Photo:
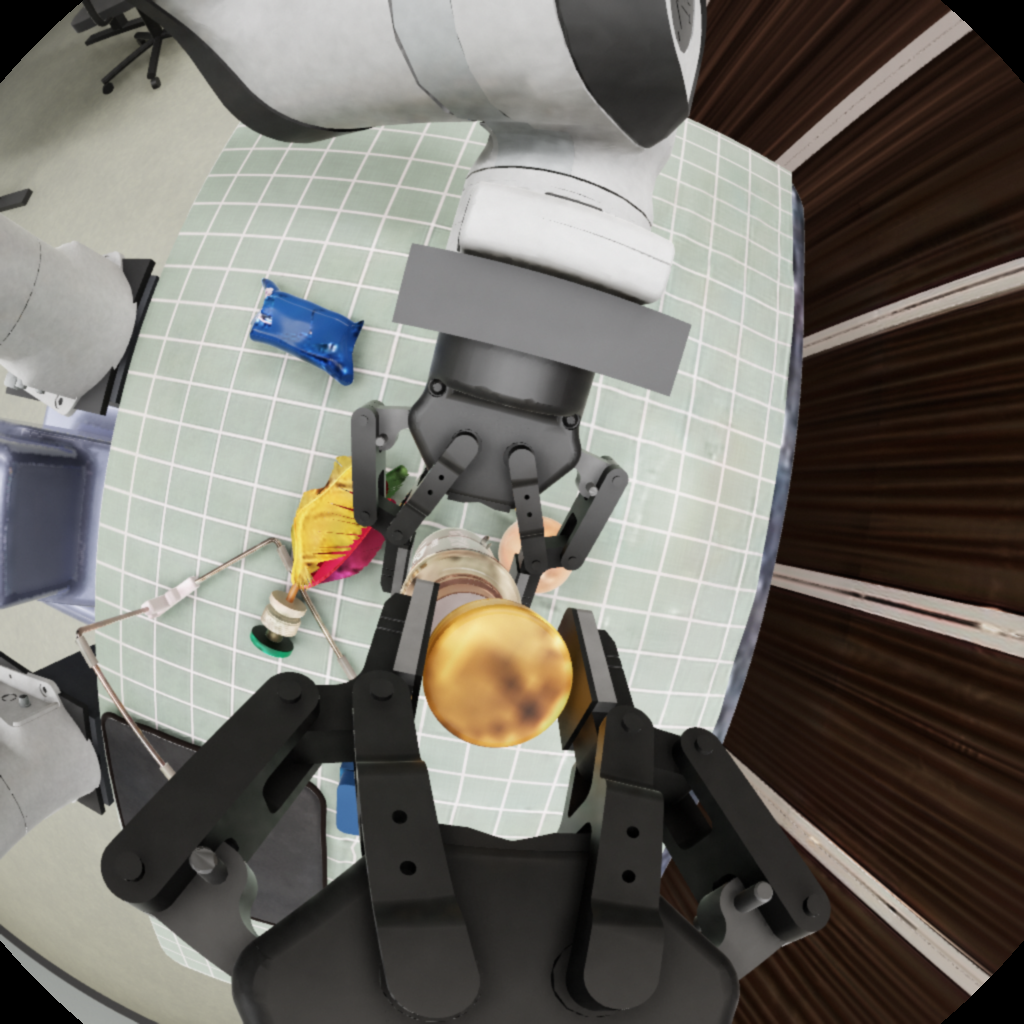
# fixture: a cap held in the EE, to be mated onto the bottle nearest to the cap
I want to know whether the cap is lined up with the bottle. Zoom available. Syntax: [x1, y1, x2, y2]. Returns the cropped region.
[320, 520, 570, 770]
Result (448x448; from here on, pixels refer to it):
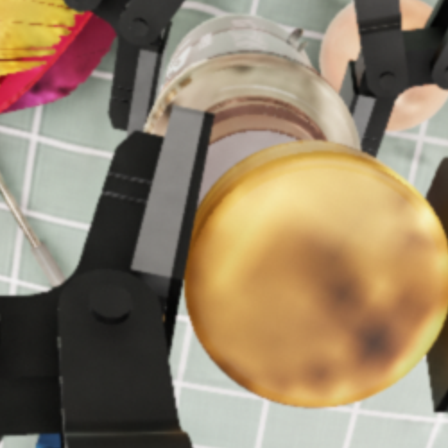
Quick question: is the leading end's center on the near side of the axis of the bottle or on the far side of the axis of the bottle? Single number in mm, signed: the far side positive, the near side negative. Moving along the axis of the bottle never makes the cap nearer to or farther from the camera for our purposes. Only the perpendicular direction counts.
-1.1
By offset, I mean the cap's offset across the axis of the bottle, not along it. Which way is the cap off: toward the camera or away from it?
Toward the camera, 1.1 mm.
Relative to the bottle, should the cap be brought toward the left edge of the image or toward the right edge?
It should be brought toward the left edge.
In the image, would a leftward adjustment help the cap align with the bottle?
Yes
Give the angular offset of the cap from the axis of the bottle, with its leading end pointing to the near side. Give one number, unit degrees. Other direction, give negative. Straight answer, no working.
-8
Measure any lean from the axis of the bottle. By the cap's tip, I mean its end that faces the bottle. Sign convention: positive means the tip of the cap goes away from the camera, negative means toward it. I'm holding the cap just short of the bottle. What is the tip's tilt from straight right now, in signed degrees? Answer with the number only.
8
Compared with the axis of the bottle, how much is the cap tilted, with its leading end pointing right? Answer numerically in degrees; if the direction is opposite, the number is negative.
-2
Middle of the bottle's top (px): [258, 211]
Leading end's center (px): [309, 261]
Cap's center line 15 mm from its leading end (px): [321, 285]
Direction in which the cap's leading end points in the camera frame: [-0.15, 0.10, 0.98]
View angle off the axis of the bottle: 18 degrees
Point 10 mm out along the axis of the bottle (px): [260, 227]
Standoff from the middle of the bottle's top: 34.4 mm
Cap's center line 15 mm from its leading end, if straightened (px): [319, 298]
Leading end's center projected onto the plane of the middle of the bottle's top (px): [292, 200]
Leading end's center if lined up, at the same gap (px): [267, 276]
